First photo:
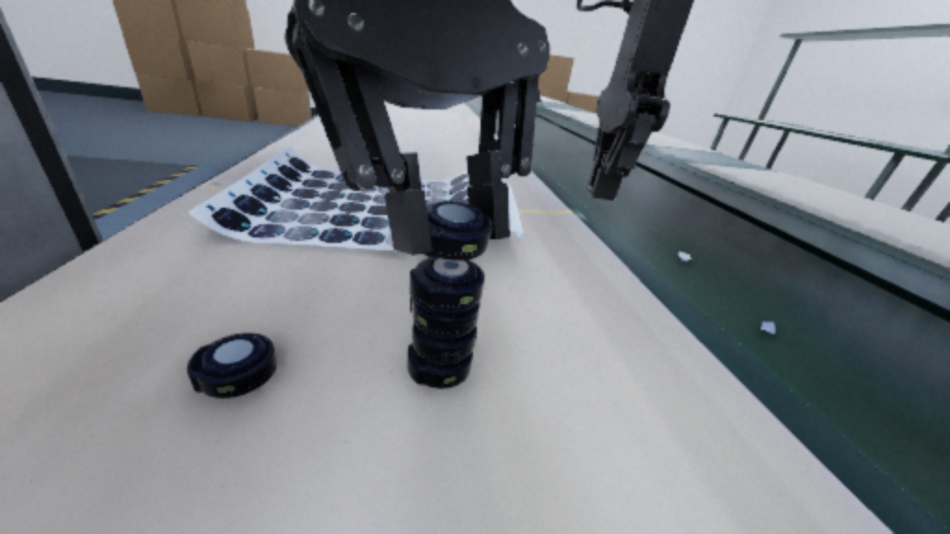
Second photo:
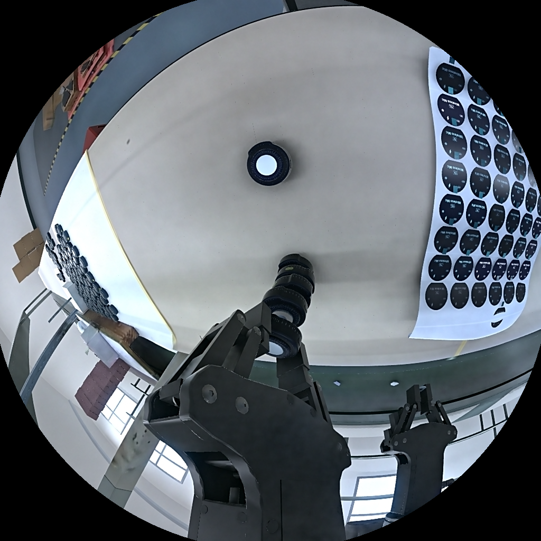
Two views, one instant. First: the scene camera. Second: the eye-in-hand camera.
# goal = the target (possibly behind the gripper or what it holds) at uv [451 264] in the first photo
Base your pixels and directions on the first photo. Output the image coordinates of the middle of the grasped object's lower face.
(449,240)
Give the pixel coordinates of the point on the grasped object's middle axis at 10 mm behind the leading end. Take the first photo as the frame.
(452,217)
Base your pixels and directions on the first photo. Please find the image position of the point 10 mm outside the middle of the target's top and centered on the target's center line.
(453,242)
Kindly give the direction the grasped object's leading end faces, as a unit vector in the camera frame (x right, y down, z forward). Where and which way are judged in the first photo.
[-0.17, 0.81, 0.56]
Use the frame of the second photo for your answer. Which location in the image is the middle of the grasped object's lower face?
(277,330)
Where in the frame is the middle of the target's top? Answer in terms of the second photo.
(281,319)
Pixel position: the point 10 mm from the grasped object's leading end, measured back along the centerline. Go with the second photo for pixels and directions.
(271,344)
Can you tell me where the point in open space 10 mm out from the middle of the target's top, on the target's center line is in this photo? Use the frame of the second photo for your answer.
(277,331)
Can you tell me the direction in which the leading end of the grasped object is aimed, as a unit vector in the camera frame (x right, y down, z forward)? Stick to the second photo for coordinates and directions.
[0.35, -0.58, 0.74]
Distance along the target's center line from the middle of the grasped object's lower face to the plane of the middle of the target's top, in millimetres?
10.7 mm
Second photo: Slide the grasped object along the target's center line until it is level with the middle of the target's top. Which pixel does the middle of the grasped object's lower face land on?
(281,317)
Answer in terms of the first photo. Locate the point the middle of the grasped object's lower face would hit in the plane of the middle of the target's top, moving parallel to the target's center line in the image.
(447,264)
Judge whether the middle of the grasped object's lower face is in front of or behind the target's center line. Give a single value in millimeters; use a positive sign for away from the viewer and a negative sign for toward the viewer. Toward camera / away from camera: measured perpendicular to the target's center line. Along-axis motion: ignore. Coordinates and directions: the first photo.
0.2
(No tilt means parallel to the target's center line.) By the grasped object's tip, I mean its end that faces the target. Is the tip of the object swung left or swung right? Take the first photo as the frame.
It's swung left.
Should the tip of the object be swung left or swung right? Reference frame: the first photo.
It should be swung right.
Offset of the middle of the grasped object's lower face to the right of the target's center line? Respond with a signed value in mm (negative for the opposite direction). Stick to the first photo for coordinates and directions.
-1.7
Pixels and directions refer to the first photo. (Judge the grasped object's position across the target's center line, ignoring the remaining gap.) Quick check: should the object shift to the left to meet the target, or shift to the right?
It should shift to the right.
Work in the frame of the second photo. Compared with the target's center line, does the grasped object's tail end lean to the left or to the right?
Left
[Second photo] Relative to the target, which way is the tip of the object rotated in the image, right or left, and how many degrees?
Right, 4 degrees
